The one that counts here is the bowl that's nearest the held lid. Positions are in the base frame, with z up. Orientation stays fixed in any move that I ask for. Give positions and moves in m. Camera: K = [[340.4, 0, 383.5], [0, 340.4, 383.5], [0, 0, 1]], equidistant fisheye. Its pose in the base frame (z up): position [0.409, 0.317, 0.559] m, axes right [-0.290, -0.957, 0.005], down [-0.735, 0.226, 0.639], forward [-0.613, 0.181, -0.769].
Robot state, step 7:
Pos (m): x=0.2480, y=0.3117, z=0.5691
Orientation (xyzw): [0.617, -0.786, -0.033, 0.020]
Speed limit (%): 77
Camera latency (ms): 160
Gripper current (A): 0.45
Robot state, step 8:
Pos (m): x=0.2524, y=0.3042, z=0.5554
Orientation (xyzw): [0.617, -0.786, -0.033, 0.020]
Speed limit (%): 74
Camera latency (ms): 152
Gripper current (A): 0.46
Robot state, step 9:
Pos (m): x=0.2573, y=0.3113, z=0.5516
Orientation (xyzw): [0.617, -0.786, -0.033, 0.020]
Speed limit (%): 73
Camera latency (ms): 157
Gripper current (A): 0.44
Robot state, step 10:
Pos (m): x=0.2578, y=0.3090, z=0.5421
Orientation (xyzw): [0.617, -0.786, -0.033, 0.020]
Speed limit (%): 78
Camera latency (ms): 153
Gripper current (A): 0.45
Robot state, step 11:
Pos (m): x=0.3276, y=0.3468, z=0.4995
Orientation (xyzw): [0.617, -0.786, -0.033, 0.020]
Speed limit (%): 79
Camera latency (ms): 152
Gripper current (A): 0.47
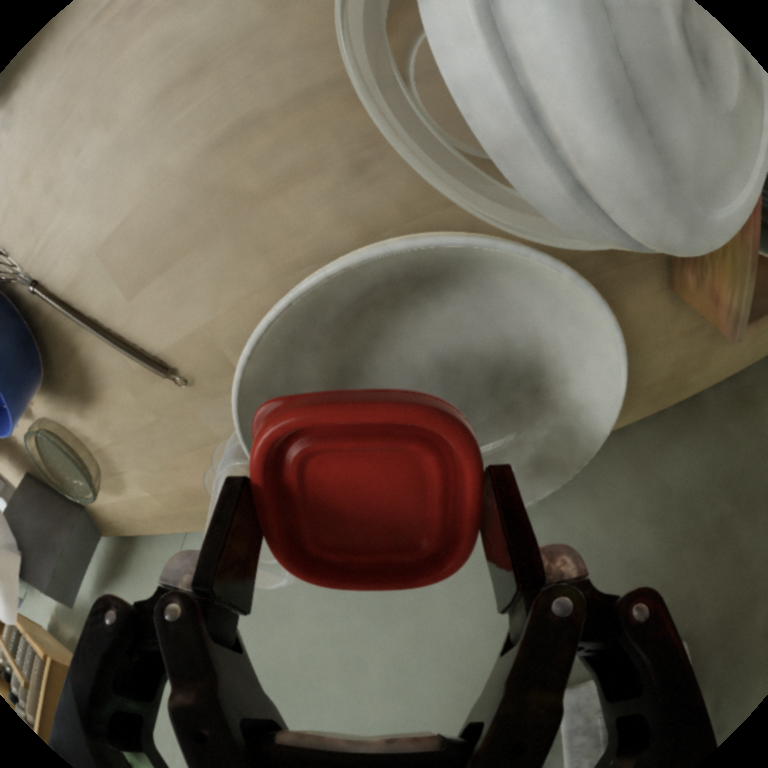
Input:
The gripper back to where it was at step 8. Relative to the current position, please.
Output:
x=-0.0752, y=-0.0426, z=0.0559
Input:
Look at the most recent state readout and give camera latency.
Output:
152 ms
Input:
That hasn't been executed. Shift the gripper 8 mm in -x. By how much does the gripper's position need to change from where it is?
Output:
x=-0.0080, y=0.0000, z=0.0000
